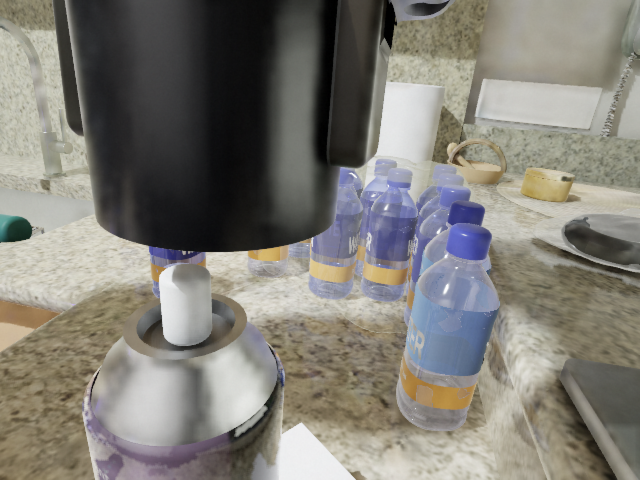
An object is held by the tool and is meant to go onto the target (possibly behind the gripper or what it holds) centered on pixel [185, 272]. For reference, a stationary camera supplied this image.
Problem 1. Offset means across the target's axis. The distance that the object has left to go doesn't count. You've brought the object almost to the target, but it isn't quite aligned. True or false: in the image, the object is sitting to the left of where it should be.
False

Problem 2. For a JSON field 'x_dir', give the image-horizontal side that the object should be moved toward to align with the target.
left

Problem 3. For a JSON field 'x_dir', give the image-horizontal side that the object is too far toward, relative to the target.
right
